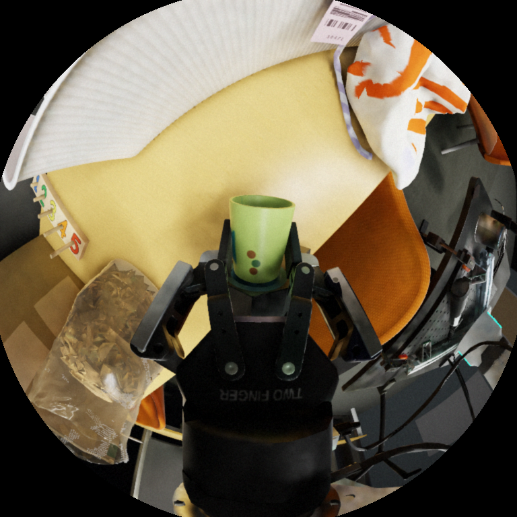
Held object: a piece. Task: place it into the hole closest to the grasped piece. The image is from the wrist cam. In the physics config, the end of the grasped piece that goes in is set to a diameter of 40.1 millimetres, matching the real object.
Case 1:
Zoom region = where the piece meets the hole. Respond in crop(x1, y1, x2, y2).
crop(190, 160, 360, 330)
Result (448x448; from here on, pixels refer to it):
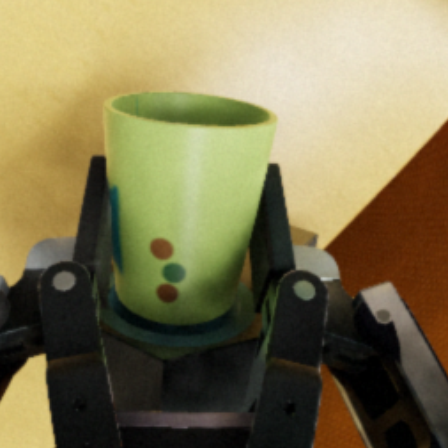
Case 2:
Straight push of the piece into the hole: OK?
Not yet. Tilt the piece's rear end 3.0 degrees away from the camera, pivoting on its leading end. Move the piece 2 mm away from the camera. Then push it straight in.
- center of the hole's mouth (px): (174, 297)
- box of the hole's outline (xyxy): [108, 267, 240, 335]
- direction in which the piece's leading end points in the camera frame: [-0.07, 0.87, 0.48]
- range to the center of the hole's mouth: 15.1 cm
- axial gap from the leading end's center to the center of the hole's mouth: 3 mm
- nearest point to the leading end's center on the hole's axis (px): (175, 287)
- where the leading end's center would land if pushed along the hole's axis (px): (174, 300)
